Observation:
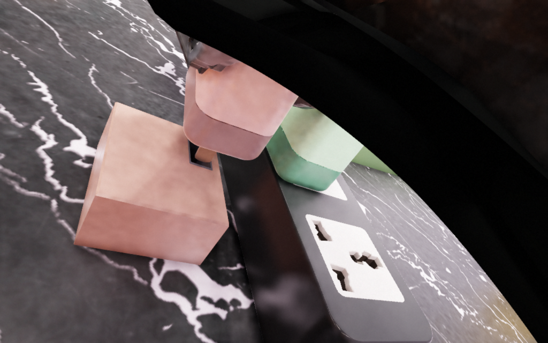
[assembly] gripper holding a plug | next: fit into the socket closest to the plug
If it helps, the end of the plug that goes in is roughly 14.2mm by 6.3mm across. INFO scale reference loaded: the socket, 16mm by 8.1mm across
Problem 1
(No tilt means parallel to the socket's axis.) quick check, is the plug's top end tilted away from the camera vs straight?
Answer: no
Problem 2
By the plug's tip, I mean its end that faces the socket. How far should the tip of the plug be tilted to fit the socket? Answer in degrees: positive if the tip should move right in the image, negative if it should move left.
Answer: -2°
